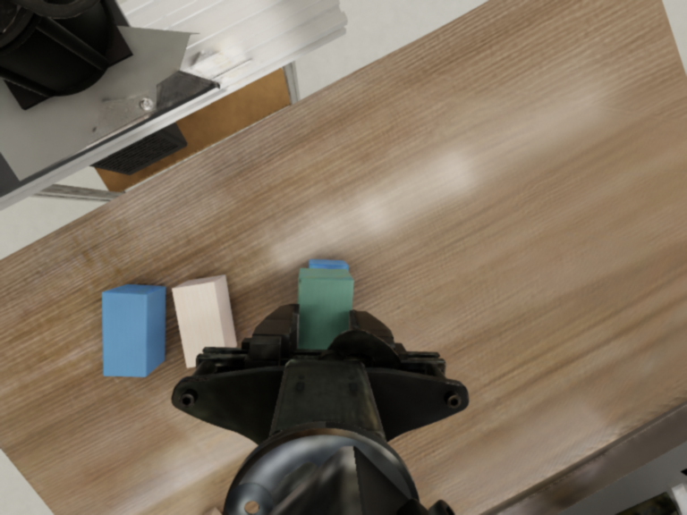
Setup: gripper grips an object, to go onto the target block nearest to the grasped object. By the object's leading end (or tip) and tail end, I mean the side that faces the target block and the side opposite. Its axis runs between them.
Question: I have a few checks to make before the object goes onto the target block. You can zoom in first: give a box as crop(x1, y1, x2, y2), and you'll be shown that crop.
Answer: crop(230, 210, 410, 390)
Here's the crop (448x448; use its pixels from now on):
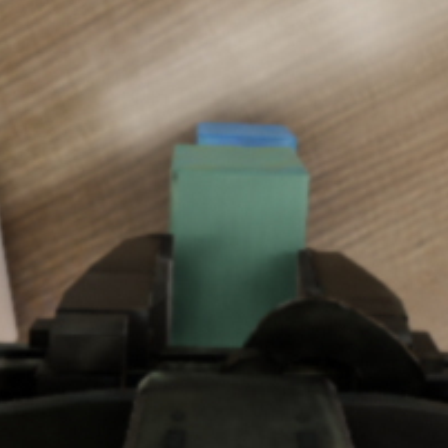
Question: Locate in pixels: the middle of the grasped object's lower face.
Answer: (228, 261)
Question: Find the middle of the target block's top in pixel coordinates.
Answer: (241, 237)
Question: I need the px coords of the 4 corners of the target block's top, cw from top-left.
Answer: (197, 132), (297, 137), (284, 337), (186, 334)
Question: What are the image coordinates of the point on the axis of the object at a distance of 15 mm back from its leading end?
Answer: (229, 283)
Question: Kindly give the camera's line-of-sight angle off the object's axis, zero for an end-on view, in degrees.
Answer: 19
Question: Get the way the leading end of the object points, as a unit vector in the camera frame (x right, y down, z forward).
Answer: [-0.09, -0.16, 0.98]
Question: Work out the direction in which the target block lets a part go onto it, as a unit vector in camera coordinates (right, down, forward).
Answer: [-0.08, -0.12, 0.99]
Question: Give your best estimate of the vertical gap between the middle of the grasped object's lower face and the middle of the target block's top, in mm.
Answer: 27.9
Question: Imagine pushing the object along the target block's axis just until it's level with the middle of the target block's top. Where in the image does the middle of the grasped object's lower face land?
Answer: (226, 232)
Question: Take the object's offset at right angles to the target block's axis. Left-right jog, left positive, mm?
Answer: -4.2 mm
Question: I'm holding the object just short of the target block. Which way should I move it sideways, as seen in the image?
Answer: Right.
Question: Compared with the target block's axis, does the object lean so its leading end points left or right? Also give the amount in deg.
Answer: 0 degrees
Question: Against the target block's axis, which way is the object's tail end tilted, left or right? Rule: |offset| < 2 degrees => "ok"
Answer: ok
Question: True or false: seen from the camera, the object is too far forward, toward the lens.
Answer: True
